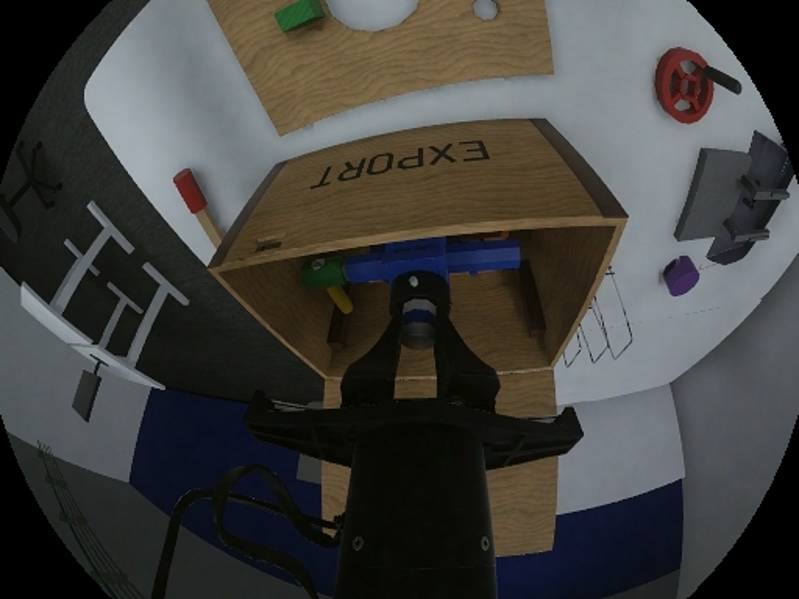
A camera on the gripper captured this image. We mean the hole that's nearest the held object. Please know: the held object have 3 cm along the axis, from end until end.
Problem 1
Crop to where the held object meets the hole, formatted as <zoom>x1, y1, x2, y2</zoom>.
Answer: <zoom>330, 230, 490, 390</zoom>
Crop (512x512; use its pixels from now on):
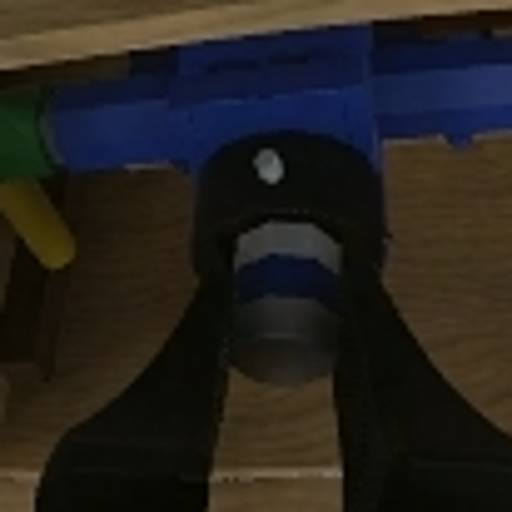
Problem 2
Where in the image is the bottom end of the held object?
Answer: (287, 245)
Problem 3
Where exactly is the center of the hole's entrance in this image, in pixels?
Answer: (287, 268)
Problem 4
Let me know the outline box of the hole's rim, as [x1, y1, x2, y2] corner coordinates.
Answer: [213, 226, 355, 305]
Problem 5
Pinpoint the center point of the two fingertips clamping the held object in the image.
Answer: (284, 312)
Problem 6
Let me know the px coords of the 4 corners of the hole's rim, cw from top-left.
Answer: (213, 236), (340, 226), (355, 297), (241, 305)
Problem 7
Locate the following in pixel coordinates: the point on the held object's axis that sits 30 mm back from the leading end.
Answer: (283, 367)
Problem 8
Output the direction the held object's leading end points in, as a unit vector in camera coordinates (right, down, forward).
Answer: [0.06, -0.81, 0.59]
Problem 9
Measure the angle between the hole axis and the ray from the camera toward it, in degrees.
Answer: 57°
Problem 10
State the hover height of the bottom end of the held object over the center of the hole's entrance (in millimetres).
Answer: 1 mm
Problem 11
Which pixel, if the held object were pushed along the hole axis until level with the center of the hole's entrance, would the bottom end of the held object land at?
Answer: (287, 242)
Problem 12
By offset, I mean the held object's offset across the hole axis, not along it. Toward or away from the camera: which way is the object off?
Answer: Toward the camera
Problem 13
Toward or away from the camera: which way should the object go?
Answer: Away from the camera
